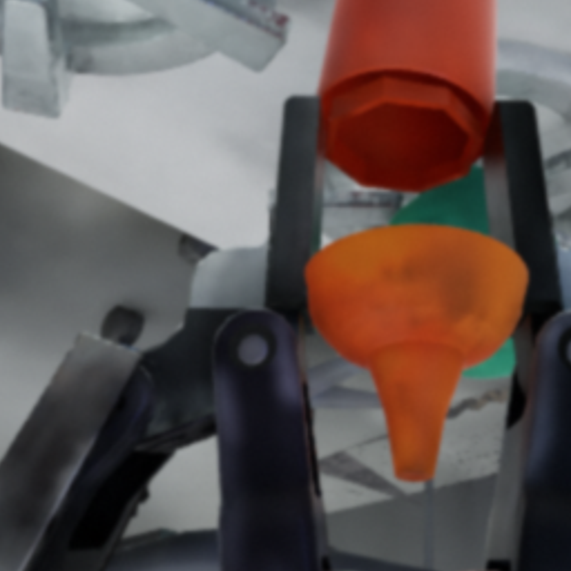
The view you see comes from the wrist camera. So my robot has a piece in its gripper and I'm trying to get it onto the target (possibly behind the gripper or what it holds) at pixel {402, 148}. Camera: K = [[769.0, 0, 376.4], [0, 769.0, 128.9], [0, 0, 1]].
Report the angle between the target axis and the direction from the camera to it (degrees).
53 deg
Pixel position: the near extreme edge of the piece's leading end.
(416, 220)
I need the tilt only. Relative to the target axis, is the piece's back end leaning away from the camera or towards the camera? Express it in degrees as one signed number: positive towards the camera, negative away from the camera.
0
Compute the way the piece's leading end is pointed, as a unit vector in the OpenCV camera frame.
[-0.01, -0.77, 0.63]
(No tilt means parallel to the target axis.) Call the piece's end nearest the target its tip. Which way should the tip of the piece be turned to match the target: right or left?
Right
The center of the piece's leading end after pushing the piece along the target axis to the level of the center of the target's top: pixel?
(416, 138)
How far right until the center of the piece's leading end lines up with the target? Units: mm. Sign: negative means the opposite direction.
-2.5
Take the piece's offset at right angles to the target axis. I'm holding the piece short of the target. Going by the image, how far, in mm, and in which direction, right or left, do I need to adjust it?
2.5 mm, left
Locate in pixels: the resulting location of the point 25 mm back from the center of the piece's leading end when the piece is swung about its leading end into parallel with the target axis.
(412, 445)
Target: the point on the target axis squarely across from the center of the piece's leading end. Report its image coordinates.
(398, 290)
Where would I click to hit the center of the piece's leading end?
(414, 281)
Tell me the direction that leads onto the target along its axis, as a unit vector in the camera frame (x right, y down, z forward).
[0.04, -0.78, 0.63]
